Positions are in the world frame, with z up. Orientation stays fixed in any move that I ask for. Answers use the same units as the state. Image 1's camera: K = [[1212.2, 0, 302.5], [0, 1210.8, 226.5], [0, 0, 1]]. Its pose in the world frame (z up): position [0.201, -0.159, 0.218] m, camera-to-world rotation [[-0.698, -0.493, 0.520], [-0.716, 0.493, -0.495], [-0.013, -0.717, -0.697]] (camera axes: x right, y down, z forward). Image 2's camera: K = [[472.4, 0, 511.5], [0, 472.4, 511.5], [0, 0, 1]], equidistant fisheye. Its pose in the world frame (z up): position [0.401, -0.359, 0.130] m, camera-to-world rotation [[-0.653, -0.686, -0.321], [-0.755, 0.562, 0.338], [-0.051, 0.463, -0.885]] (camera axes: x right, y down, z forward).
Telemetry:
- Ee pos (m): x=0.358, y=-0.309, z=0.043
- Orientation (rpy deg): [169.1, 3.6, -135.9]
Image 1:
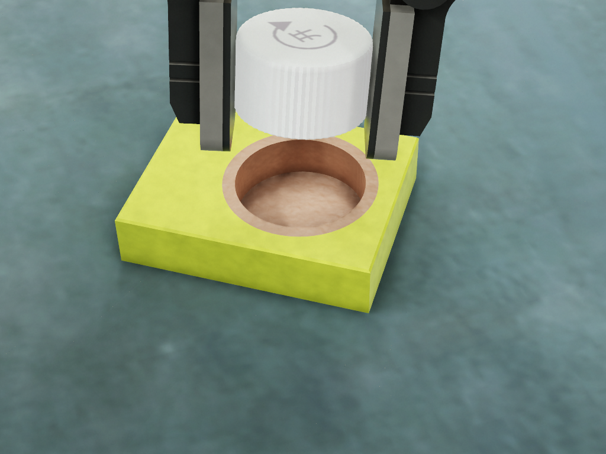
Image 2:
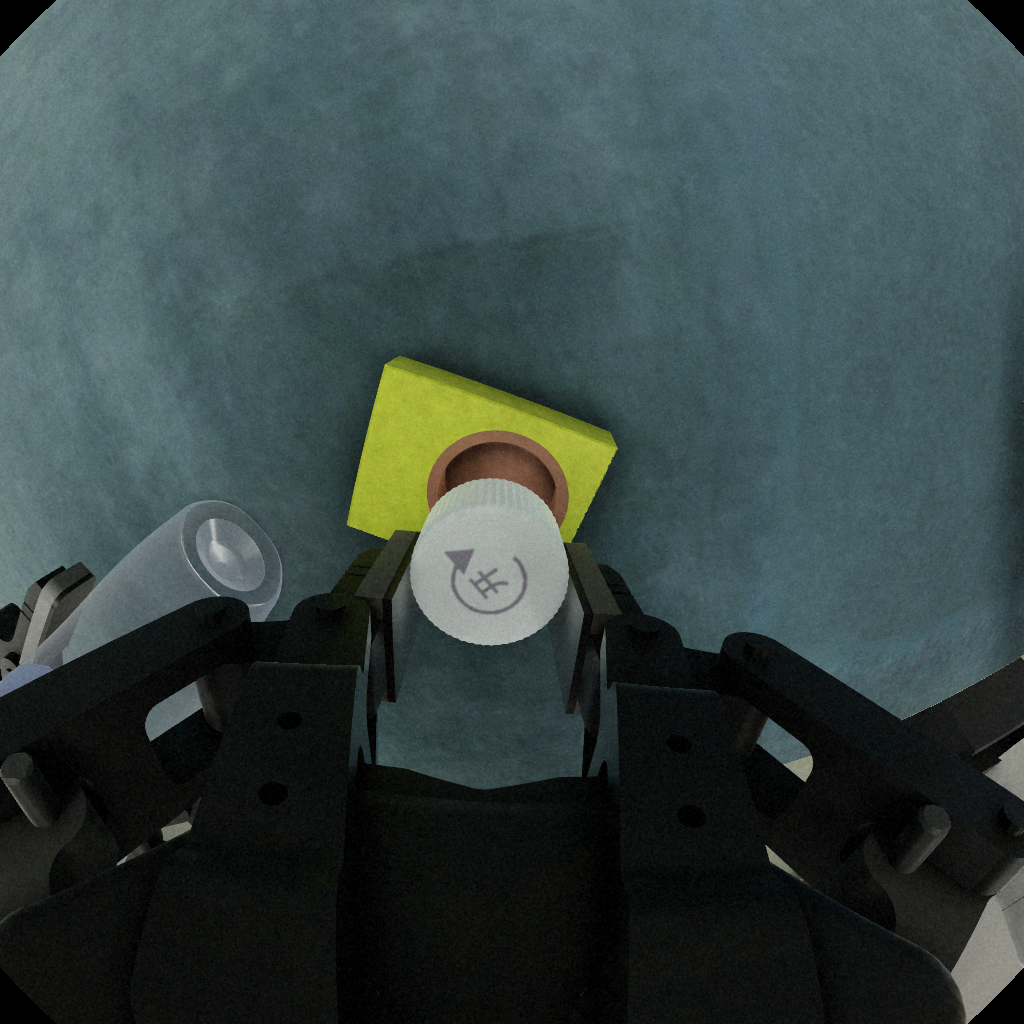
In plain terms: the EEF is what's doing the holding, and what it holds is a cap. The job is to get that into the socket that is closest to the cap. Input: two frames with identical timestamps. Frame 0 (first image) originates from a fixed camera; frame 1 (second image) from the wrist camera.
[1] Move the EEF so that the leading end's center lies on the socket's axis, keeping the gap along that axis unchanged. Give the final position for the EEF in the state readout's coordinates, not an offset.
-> x=0.358, y=-0.309, z=0.043
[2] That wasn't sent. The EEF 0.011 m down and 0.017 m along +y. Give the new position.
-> x=0.358, y=-0.292, z=0.032
